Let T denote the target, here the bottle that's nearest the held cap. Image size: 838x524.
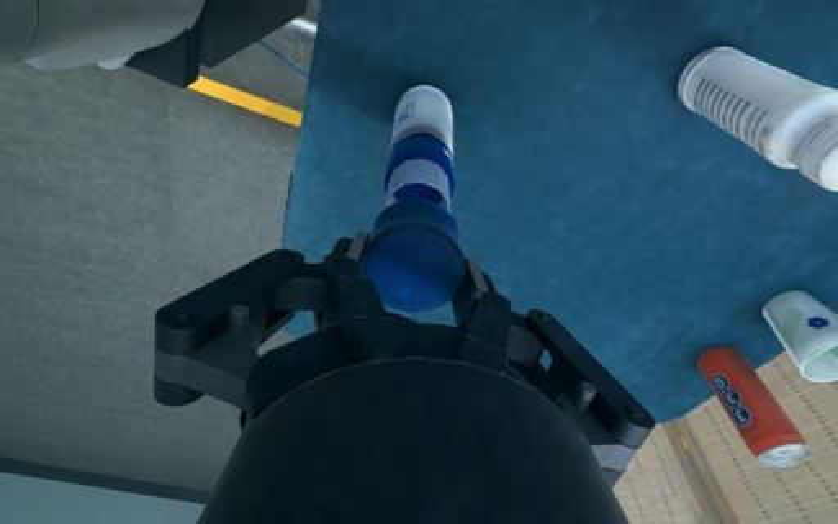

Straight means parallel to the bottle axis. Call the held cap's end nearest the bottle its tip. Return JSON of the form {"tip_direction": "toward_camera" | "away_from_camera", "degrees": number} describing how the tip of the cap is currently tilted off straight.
{"tip_direction": "away_from_camera", "degrees": 6}
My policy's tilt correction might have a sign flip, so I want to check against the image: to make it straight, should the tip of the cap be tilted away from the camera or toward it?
The tip should be tilted toward the camera.
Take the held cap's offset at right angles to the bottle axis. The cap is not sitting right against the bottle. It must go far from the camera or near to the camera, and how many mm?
Far from the camera, by 3.1 mm.
